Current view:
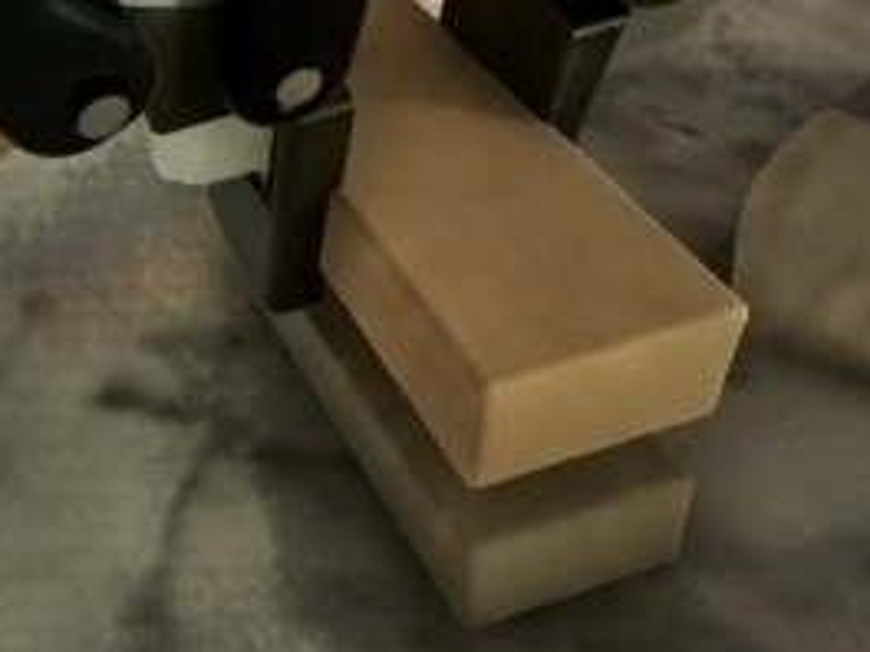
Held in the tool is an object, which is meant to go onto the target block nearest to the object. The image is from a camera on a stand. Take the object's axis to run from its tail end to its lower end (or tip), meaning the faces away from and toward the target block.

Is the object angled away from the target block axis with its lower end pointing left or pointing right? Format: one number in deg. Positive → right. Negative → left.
-3
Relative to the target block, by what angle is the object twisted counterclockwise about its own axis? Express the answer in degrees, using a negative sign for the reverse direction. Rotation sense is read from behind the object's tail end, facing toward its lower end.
0
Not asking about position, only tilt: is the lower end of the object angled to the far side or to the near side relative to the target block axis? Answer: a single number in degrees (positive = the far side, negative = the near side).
2
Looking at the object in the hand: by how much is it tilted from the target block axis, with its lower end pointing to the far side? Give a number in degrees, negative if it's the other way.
2
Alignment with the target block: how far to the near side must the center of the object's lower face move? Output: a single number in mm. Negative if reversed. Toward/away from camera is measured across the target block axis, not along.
-1
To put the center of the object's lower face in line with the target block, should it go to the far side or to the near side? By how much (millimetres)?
Far side, 1 mm
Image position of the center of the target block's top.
[405, 291]
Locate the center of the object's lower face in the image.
[402, 218]
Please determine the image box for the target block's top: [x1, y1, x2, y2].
[209, 118, 702, 556]
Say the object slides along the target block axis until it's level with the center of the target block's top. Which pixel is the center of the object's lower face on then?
[403, 294]
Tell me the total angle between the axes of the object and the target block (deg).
4 deg
